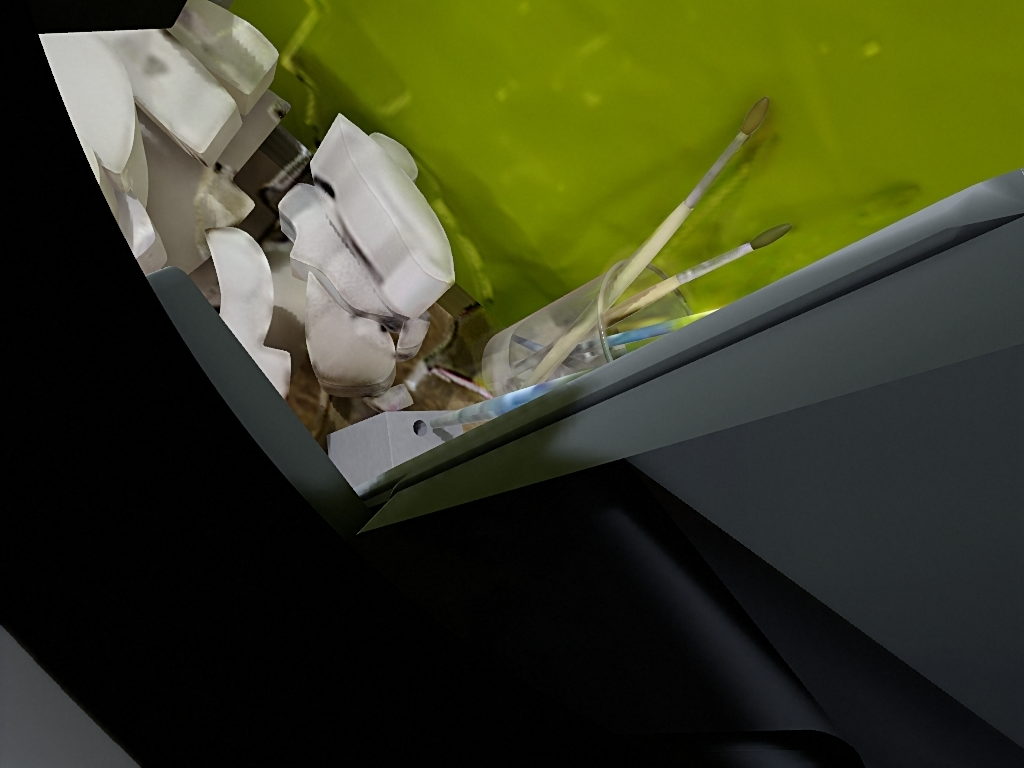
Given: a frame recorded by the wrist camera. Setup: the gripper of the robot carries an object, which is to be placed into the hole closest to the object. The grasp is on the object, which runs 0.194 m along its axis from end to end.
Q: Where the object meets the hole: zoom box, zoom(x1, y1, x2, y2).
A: zoom(390, 370, 520, 500)
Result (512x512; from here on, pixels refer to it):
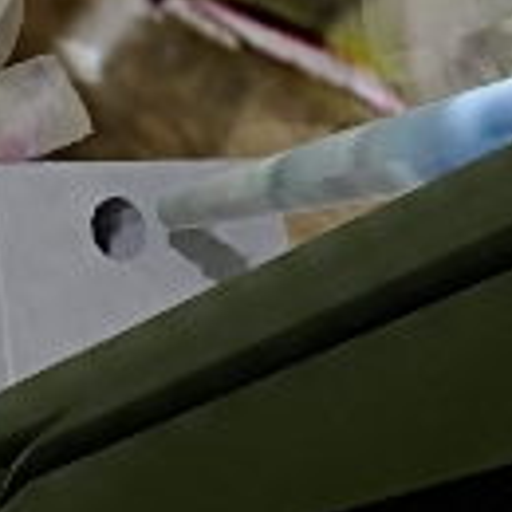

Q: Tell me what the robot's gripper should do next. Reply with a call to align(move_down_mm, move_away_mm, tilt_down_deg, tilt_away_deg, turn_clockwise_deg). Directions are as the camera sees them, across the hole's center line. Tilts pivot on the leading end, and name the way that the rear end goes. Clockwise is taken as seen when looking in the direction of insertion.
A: align(-0.1, -4.2, -2, 17, 0)

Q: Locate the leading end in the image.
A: [175, 211]

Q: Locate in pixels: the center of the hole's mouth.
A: [119, 229]

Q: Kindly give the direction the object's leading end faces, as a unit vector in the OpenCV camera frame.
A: [-0.44, 0.13, 0.89]

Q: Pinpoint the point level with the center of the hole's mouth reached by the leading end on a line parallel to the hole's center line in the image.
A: [154, 218]

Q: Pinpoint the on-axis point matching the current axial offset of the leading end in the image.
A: [140, 222]

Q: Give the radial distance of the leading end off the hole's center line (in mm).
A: 4.2 mm
